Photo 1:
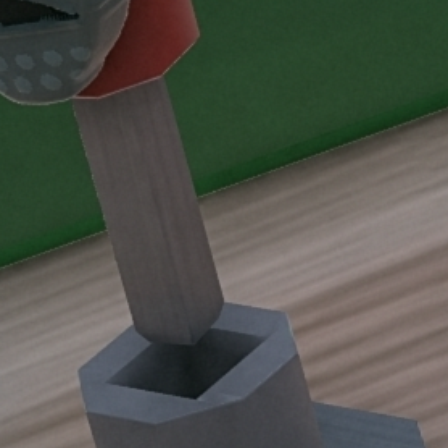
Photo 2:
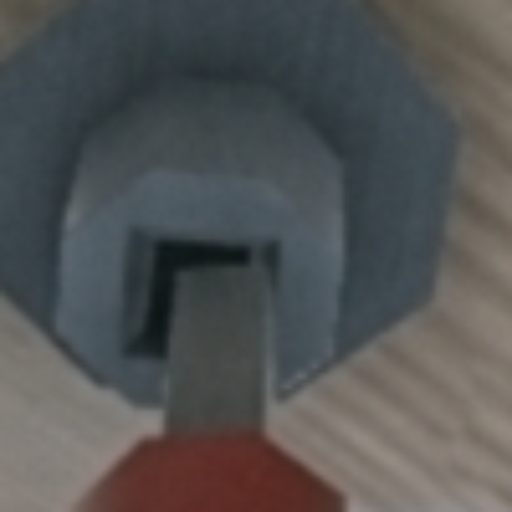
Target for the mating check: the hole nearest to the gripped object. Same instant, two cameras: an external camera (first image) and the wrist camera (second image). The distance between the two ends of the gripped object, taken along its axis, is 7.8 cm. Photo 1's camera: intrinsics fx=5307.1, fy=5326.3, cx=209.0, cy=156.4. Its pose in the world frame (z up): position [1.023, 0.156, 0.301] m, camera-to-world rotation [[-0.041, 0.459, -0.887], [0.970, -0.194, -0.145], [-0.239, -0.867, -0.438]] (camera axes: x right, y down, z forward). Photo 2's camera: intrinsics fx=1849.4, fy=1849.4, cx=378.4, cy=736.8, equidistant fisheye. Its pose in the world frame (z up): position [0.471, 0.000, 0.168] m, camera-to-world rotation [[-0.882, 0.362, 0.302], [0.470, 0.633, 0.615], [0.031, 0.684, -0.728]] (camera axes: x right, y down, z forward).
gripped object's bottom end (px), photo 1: (184, 331)
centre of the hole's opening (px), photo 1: (186, 360)
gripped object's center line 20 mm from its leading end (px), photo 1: (140, 172)
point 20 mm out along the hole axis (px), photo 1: (141, 202)
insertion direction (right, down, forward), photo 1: [0.24, 0.87, 0.44]
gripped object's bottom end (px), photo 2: (227, 296)
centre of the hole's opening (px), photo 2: (198, 298)
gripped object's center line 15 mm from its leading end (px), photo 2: (221, 391)
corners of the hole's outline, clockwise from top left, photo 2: (132, 231), (275, 243), (261, 363), (124, 352)
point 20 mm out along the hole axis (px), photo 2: (185, 426)
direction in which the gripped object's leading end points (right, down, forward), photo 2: [-0.04, -0.69, 0.73]
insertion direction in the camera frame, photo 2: [-0.03, -0.68, 0.73]
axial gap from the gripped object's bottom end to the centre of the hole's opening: 2.0 mm
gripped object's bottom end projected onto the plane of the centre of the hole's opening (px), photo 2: (228, 285)
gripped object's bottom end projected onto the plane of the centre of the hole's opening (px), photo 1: (188, 347)

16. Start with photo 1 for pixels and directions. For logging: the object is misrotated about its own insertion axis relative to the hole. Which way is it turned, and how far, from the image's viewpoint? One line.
counterclockwise 8.9 degrees

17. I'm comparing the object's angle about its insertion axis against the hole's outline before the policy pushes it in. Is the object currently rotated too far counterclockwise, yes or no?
Yes.

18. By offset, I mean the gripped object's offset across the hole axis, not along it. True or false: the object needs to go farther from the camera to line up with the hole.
False

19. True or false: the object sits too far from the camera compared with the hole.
True

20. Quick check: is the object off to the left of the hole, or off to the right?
It's off to the right.

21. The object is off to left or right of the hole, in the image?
Right

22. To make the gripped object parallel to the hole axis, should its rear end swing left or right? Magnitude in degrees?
0.3° left

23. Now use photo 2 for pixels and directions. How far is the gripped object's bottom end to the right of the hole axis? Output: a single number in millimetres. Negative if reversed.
2.5
